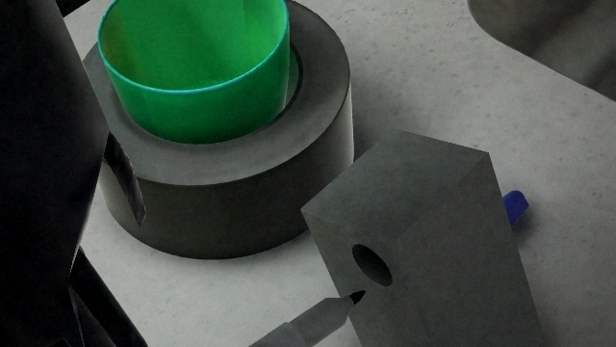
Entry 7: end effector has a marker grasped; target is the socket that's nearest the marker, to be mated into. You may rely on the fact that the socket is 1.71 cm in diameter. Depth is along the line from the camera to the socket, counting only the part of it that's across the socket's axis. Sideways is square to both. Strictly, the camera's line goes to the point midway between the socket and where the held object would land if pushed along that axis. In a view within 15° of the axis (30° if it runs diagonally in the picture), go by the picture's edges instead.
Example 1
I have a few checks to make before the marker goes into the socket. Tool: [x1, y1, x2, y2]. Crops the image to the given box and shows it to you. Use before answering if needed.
[250, 157, 440, 347]
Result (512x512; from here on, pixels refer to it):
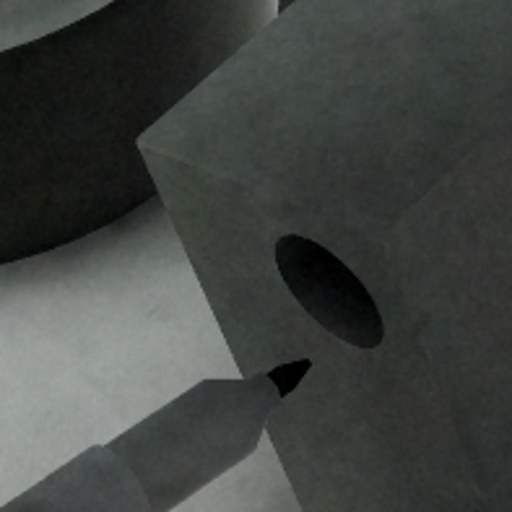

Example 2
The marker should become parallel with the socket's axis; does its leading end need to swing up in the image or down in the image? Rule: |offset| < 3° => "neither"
up

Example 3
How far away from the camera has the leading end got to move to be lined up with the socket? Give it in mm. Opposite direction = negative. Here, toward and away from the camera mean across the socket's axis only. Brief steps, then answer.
Leading end at (310, 361), socket at (328, 291)
Gap along the axis ≈ 4.4 mm
Pushed straight in, it lands at (334, 337)
Its miss has a component of 27.1 px away from the camera
Scale that way ≈ 3.43 px/mm
Offset = 27.1 / 3.43 = 7.9 mm
So: -7.9

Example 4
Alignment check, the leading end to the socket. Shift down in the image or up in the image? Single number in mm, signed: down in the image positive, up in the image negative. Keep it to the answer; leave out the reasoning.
-4.4

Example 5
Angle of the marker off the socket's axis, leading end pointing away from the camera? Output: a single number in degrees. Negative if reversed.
6

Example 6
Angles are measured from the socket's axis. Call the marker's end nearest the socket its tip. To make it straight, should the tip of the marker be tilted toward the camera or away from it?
The tip should be tilted 6° toward the camera.

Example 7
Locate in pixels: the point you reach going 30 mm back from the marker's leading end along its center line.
(119, 490)

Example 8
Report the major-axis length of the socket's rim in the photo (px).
146 px

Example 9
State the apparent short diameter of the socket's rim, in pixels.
60 px

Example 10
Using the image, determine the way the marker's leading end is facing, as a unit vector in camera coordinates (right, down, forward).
[0.75, -0.43, 0.50]

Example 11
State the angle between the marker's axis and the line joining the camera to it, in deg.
61°

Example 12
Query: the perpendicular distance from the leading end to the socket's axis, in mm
9.1 mm
